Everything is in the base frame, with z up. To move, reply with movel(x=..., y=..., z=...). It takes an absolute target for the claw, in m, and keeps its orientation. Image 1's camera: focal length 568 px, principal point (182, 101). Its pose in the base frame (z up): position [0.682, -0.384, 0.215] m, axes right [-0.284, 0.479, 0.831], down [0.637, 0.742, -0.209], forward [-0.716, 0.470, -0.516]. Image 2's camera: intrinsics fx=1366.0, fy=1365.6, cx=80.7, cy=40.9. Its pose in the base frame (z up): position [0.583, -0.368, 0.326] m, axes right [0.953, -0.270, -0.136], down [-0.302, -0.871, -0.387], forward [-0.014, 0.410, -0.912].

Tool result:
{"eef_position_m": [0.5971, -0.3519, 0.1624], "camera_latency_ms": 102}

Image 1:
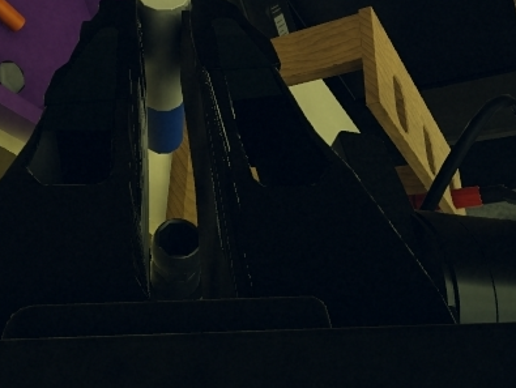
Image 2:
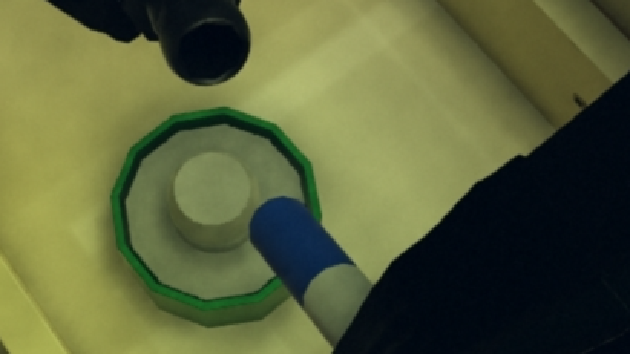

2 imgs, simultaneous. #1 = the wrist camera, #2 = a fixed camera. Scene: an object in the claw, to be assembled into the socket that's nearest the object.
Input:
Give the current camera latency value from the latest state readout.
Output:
102 ms
